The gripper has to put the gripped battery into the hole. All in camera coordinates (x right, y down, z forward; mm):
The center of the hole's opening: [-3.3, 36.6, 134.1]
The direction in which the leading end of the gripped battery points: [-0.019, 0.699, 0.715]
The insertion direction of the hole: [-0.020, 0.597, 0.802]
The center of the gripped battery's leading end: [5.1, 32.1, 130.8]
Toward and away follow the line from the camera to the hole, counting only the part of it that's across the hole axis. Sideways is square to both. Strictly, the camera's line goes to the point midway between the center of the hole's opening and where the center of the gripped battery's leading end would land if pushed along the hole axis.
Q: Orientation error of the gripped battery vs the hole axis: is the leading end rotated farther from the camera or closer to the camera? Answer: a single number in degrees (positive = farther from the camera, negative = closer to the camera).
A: -7.7
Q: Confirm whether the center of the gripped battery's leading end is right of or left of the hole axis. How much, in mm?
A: 8 mm right
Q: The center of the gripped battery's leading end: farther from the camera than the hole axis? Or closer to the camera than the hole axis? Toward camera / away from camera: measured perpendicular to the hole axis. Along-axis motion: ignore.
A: farther
